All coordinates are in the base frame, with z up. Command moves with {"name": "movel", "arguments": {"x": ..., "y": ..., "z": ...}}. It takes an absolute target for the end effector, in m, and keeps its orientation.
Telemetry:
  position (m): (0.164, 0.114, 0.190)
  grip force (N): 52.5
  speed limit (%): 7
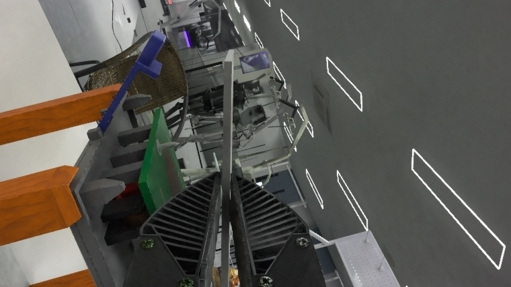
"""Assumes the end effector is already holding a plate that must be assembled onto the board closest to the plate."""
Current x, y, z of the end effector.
(0.164, 0.114, 0.190)
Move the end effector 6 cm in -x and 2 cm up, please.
{"name": "movel", "arguments": {"x": 0.104, "y": 0.114, "z": 0.210}}
